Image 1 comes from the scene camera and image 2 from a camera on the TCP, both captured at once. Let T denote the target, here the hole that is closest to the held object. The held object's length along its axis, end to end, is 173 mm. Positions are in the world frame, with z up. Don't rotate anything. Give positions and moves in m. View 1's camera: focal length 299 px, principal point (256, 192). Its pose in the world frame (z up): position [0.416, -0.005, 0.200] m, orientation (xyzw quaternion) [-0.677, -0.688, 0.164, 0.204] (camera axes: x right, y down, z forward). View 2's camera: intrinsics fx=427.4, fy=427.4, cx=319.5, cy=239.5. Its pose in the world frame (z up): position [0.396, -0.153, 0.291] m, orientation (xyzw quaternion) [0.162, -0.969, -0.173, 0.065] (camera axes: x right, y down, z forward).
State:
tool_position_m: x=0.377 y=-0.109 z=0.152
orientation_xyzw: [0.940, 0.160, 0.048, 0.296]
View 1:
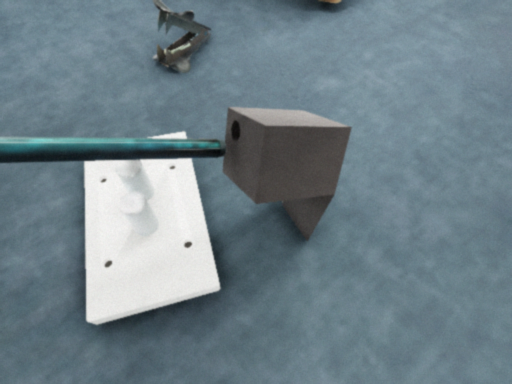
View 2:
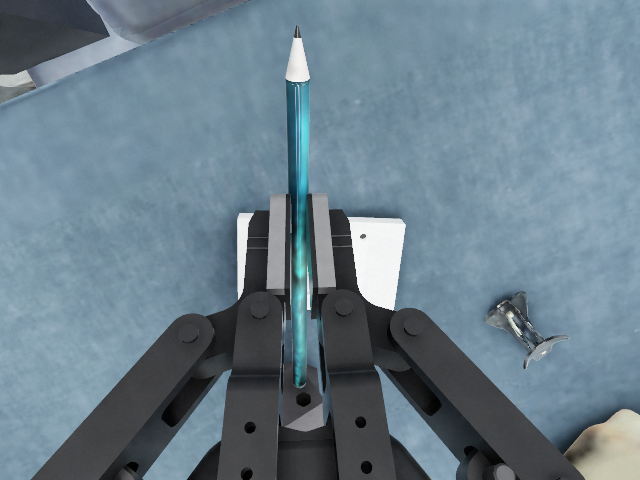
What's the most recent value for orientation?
[0.940, 0.160, 0.048, 0.296]
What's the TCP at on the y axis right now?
-0.109
